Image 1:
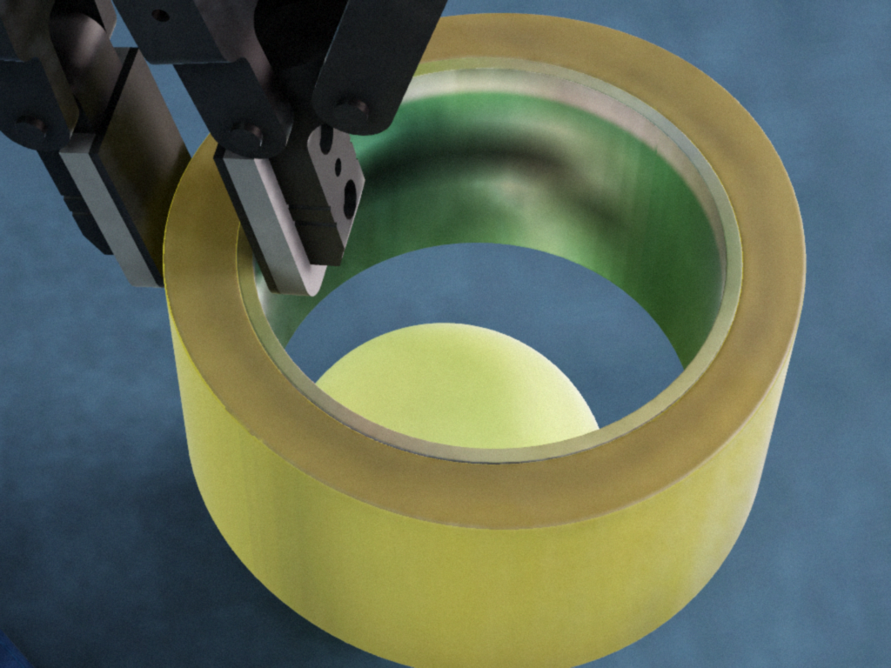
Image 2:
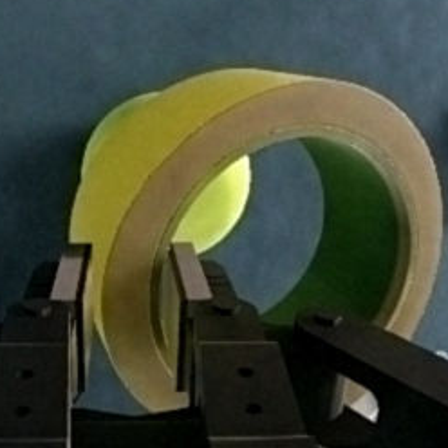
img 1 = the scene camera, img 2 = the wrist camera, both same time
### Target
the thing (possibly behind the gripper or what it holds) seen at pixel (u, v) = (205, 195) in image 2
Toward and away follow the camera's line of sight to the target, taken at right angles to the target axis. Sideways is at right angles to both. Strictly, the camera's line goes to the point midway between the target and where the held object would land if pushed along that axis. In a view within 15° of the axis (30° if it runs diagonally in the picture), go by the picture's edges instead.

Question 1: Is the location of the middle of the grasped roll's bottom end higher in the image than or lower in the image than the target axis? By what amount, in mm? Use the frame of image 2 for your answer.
5.6 mm lower
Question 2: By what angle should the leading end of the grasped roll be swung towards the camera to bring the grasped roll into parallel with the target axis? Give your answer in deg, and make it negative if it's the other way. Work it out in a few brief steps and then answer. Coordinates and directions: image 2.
If it were straight, the grasped roll would be seen about 36° from end-on
It's seen about 29° from end-on
Its back end leans 36 - 29 = 7° towards the camera, so its leading end points away from the camera
So: 7
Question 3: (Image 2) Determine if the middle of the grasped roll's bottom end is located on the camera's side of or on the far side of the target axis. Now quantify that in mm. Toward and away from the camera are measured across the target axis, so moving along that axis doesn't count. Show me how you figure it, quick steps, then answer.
Image 2: leading end at [226, 225], target at [205, 195]
Image 1: leading end at [482, 411], target at [470, 406]
Let g be the gap along the axis, d the offset away from image 2's camera, and s the offset downward in image 2
s ≈ 5.6 mm
In image 2 it looks 10.5 mm out along the axis: 0.54 g + 0.84 d - 0.02 s = 10.5
In image 1 it looks -0.3 mm out along the axis: 0.53 g - 0.38 d - 0.75 s = -0.3
Solving: g = 11.2 mm, d = 5.4 mm
So: 5.4 mm to the far side
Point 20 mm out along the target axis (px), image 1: [488, 348]
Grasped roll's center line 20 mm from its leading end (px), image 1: [485, 348]
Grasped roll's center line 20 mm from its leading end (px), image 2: [251, 244]
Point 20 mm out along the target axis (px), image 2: [236, 210]
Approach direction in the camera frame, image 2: [-0.34, -0.19, 0.92]
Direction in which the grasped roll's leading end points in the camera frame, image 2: [-0.20, -0.19, 0.96]
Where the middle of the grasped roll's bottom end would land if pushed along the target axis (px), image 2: [210, 216]
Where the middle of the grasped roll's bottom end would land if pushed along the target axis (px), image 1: [471, 443]
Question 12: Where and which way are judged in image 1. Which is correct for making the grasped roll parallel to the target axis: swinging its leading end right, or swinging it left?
Left
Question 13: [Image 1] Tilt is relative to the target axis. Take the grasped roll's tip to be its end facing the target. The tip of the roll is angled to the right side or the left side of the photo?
It is angled to the right side.
